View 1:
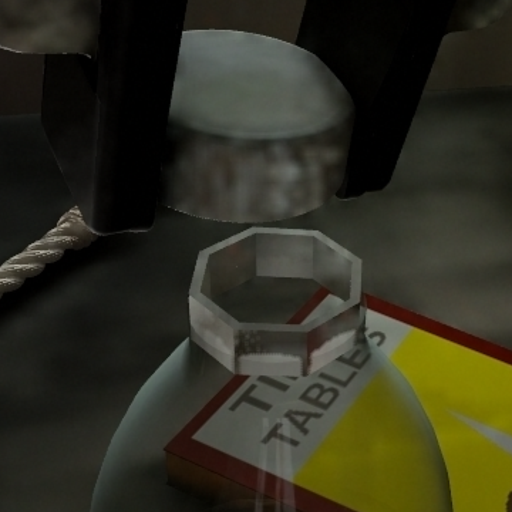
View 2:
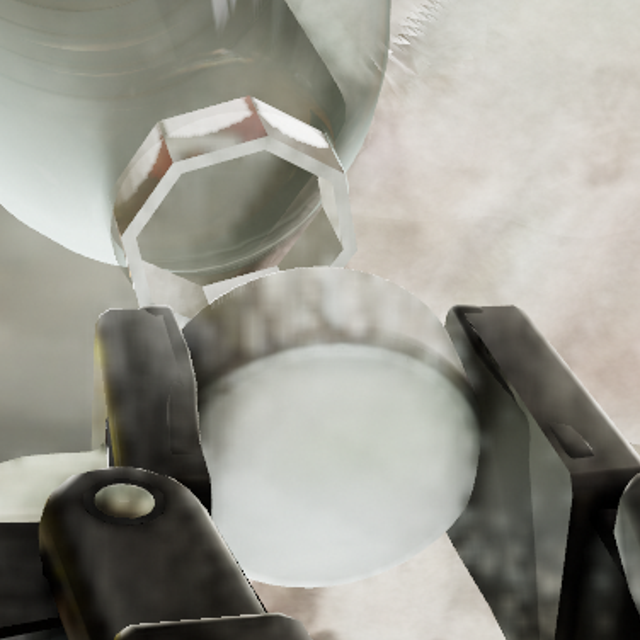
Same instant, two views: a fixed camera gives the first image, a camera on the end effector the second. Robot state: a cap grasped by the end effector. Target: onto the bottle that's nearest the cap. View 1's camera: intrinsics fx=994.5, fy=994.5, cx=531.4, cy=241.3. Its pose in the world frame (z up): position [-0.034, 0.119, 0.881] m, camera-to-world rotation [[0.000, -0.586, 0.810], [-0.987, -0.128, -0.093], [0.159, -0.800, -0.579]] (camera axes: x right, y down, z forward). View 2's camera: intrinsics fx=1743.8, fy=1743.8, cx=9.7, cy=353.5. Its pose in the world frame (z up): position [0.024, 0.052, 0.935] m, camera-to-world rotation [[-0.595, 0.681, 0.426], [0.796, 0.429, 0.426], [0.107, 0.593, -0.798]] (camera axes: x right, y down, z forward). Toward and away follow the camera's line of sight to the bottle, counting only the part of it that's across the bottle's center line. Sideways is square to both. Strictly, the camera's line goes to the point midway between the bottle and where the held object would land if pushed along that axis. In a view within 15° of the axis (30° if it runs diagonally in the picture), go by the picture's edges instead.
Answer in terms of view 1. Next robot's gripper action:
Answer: Swing the cap's tail end 6° left, pivoting on its leading end. Shift the cap 6 mm right and 5 mm towards the camera. Then push it straight on.
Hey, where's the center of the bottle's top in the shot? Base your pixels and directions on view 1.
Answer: (279, 275)
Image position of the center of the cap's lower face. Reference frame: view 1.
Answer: (233, 157)
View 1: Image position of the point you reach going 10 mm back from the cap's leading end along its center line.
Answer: (240, 92)
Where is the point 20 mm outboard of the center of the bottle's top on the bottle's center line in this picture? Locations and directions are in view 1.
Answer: (281, 155)
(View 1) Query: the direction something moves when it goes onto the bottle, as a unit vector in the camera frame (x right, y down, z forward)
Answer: [-0.16, 0.80, 0.58]
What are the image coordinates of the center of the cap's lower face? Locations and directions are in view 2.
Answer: (303, 397)
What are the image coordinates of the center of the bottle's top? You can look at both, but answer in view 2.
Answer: (240, 244)
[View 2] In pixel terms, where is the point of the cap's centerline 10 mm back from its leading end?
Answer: (322, 459)
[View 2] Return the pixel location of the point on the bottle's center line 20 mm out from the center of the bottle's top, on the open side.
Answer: (286, 362)
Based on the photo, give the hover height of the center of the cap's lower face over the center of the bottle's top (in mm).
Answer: 16
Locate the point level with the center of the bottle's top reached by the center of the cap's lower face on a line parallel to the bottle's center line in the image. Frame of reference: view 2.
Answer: (266, 301)
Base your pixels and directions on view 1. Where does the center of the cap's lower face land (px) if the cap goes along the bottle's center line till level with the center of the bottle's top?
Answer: (235, 253)
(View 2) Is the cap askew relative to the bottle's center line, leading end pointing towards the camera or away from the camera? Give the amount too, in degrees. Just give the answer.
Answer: 5° away
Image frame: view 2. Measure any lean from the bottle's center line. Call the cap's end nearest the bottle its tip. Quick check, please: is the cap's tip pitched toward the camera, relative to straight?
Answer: No
